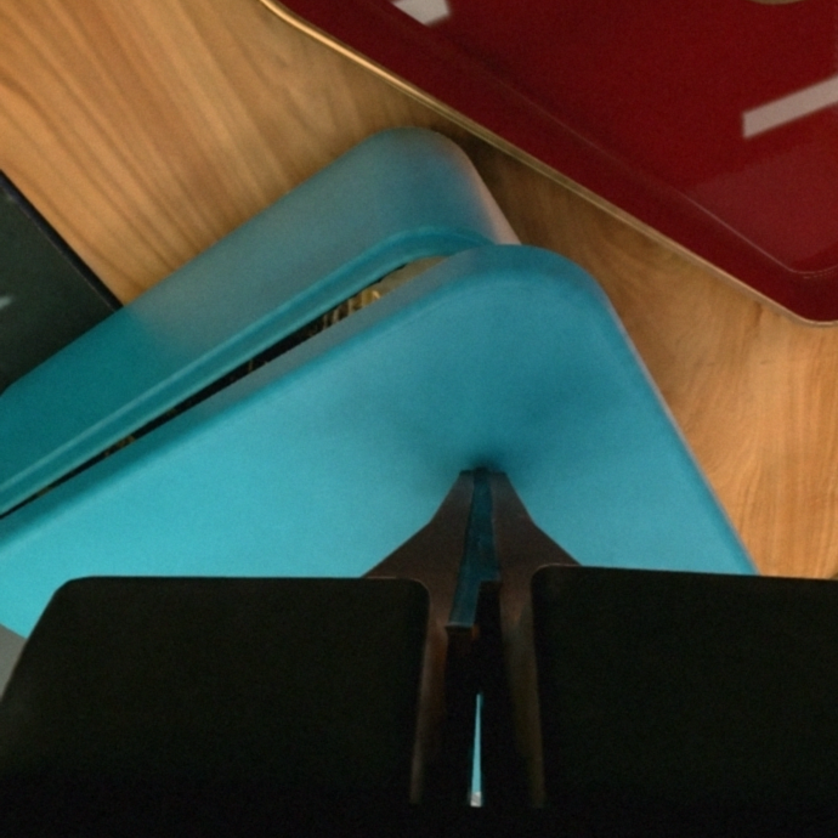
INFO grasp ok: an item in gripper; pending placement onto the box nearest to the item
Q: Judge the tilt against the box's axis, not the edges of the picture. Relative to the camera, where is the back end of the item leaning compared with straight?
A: Toward the camera

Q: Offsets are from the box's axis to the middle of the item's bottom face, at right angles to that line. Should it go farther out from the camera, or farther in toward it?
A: Farther out from the camera, 7.9 mm.

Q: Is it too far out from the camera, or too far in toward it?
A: Too far in toward the camera, 7.9 mm.

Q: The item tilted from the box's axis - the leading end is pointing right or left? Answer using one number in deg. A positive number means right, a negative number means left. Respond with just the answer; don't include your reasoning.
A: 10

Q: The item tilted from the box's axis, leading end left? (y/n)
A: No

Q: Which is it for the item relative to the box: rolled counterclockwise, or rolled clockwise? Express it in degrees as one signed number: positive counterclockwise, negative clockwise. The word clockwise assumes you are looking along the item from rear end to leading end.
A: 1
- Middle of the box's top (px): [369, 563]
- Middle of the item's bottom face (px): [421, 613]
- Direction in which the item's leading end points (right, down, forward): [0.00, -0.64, 0.76]
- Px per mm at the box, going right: 3.0
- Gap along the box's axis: 25.3 mm
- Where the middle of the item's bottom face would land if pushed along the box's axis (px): [411, 544]
